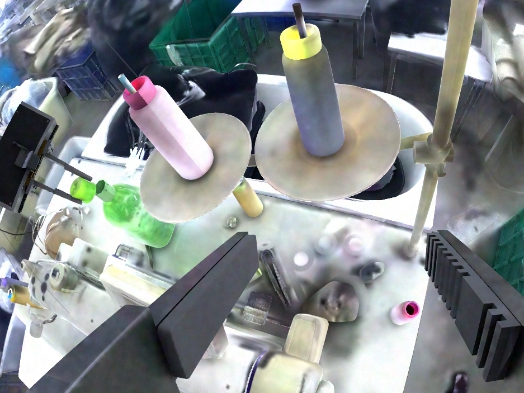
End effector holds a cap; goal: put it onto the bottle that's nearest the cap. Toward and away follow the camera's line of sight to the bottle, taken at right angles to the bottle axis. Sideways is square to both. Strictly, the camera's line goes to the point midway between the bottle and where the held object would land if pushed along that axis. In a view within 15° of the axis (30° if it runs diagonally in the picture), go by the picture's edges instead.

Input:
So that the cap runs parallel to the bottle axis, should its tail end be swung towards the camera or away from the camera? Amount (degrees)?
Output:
0°
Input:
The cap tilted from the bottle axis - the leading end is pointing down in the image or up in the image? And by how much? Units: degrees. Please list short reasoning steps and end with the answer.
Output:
Leading end at (89, 193)
30 mm back along its center line: (77, 186)
If it were straight, that would be at (78, 185)
The difference has a component of 1.3 px down in the image
At about 0.62 px/mm, that's 1.3 / 0.62 = 2.1 mm
Its tail end leans asin(2.1 / 30) = 4° that way, so its leading end points up in the image
Answer: 4° up
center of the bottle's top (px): (99, 187)
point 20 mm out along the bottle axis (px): (92, 181)
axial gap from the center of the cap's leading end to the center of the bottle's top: 3.9 mm
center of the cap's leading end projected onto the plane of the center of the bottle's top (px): (90, 194)
